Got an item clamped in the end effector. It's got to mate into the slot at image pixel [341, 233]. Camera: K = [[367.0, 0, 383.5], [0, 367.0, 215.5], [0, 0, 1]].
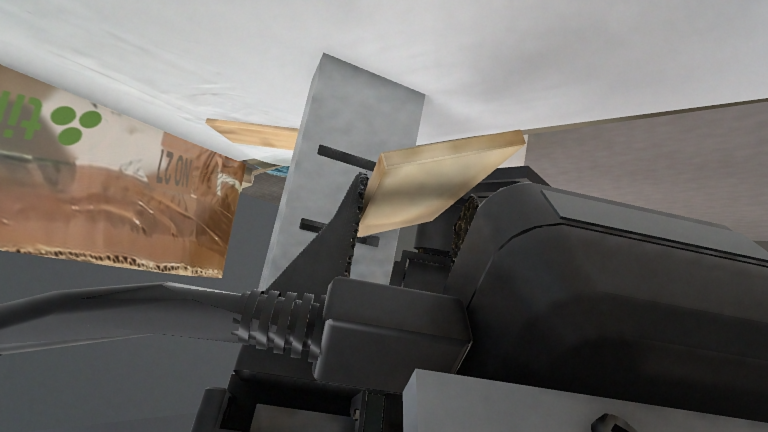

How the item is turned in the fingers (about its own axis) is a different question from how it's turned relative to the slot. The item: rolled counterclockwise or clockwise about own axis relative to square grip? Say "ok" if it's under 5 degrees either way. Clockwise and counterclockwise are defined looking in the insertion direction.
Counterclockwise

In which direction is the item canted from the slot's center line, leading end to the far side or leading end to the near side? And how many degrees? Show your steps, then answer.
Leading end at (392, 224)
50 mm back along its center line: (415, 197)
If it were straight, that would be at (437, 216)
The difference has a component of 16.3 px to the near side
At about 2.05 px/mm, that's 16.3 / 2.05 = 8.0 mm
Its back end leans asin(8.0 / 50) = 9° that way, so its leading end points to the far side
Final answer: Far side, 9 degrees

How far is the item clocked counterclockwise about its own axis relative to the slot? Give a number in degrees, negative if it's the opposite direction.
24

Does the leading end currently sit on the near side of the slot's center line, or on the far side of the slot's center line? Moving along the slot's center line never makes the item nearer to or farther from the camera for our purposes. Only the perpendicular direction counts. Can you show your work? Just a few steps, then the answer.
Leading end at (392, 224), slot at (341, 233)
Gap along the axis ≈ 18.0 mm
Pushed straight in, it lands at (380, 226)
Its miss has a component of 39.8 px to the far side
Scale that way ≈ 1.61 px/mm
Offset = 39.8 / 1.61 = 24.7 mm
Final answer: Far side

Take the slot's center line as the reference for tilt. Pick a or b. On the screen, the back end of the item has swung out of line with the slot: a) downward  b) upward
b

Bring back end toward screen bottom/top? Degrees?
Toward screen bottom, 11°
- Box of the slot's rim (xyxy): [298, 217, 380, 247]
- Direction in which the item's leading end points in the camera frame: [-0.18, 0.26, 0.95]
